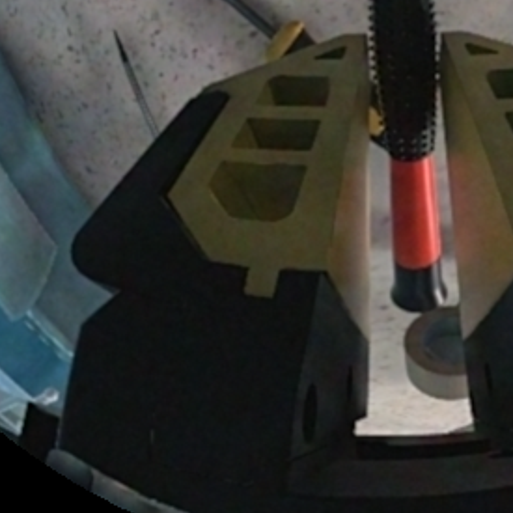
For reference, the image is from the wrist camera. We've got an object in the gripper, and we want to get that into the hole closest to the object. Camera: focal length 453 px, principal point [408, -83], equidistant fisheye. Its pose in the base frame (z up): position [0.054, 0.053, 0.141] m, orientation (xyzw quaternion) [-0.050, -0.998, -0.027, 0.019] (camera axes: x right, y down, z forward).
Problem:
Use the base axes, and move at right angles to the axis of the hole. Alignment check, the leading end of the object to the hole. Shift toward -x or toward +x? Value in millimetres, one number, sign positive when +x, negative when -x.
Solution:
-10

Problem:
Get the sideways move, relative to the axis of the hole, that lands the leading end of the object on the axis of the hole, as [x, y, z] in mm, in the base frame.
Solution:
[-10.1, 0.6, -5.4]

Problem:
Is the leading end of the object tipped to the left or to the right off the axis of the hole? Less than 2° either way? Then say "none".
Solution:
none

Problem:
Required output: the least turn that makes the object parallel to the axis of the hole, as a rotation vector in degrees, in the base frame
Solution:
[-4, 0, 0]

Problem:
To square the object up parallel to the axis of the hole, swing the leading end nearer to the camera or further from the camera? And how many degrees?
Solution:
further, 4°

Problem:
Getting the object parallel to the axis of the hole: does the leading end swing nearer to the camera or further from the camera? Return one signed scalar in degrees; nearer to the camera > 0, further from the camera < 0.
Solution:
-4

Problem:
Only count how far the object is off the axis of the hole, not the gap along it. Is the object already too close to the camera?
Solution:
Yes

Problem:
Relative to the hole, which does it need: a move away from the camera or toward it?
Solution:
away
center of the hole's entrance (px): [453, 338]
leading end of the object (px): [419, 296]
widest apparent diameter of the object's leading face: 58 px
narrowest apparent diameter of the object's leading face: 37 px
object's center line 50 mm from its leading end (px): [409, 146]
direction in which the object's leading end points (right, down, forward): [0.05, 1.00, -0.02]
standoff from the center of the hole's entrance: 32 mm
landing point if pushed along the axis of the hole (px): [422, 353]
